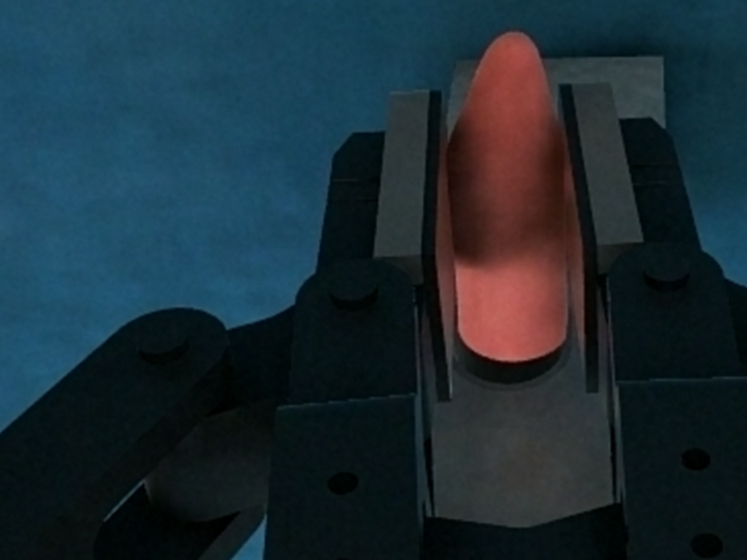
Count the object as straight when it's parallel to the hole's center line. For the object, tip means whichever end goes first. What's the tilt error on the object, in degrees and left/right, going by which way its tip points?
5.8° left
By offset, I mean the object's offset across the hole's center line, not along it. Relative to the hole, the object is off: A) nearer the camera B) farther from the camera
A
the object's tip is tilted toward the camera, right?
yes
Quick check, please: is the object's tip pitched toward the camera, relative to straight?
Yes
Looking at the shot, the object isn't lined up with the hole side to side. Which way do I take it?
Left
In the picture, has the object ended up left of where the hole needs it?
No
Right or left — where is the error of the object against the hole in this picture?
Right
